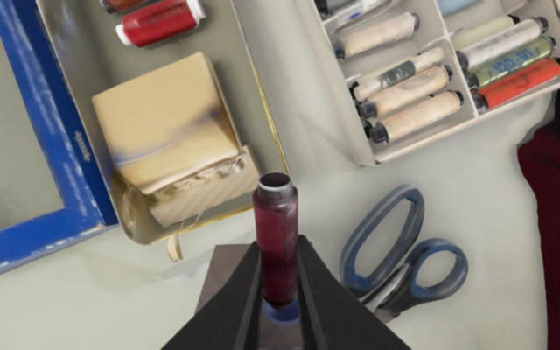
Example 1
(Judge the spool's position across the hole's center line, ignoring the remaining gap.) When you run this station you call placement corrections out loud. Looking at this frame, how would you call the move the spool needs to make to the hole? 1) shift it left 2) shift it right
2
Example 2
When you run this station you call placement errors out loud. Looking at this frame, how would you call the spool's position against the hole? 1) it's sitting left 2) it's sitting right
1
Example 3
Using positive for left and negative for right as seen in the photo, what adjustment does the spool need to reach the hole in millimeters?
-2.2 mm
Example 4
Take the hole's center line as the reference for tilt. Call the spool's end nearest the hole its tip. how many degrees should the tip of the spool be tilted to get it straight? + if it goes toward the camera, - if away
+4°
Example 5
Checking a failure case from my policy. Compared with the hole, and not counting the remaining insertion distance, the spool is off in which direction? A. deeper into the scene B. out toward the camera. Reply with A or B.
B
